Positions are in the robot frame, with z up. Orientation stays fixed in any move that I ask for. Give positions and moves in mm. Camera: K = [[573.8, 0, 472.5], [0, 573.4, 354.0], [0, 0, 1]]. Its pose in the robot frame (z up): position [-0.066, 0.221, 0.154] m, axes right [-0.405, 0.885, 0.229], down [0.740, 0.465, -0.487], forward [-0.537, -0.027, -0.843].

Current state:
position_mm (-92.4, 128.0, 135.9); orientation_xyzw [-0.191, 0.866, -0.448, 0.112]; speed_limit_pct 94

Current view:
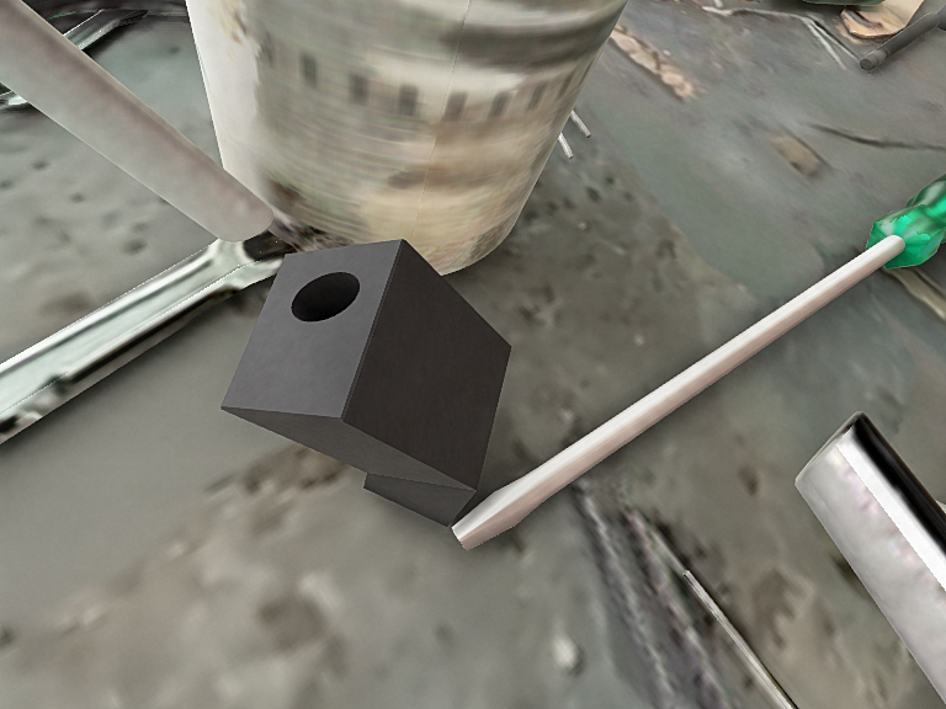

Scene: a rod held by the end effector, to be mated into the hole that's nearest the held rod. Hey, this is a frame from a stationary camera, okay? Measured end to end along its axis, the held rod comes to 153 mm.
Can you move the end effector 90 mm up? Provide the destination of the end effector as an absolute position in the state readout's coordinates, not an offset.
(-92.4, 128.0, 225.9)
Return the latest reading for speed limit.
94%
